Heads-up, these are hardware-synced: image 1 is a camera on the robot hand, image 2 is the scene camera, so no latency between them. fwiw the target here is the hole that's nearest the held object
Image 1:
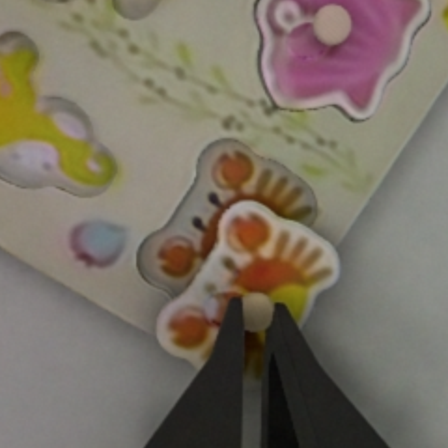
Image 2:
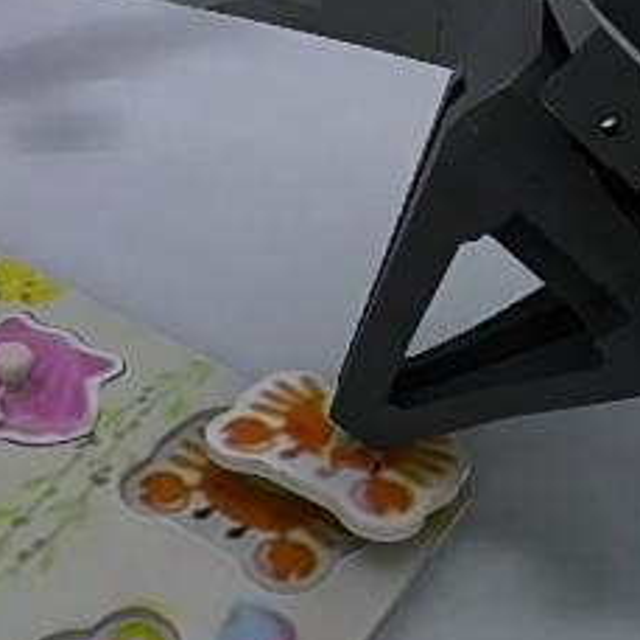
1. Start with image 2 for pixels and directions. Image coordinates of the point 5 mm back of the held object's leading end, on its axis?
(340, 436)
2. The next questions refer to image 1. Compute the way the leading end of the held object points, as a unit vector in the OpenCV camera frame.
[-0.16, -0.13, 0.98]
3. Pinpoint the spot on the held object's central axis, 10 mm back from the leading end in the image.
(251, 304)
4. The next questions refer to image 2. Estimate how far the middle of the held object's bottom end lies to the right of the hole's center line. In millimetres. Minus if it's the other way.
19.3
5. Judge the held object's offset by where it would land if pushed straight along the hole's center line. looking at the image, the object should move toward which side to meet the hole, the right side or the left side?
the left side
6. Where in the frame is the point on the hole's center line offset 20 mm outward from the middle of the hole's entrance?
(254, 428)
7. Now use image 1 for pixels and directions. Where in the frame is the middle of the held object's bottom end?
(248, 295)
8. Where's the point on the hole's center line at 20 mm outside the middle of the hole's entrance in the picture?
(224, 241)
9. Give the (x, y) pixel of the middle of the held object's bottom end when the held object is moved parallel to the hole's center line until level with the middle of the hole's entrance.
(247, 291)
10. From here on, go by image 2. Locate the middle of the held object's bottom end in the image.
(338, 453)
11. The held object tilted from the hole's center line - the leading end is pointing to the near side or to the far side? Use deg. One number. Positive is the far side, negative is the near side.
-5
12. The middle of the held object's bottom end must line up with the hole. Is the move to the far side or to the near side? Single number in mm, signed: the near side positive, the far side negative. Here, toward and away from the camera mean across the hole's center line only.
7.6
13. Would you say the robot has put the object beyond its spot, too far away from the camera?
Yes
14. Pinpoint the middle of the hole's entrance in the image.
(253, 492)
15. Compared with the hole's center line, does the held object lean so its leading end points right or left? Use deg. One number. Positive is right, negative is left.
-2
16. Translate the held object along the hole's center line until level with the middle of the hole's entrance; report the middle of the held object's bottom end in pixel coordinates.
(335, 475)
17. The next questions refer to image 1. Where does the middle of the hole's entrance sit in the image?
(226, 234)
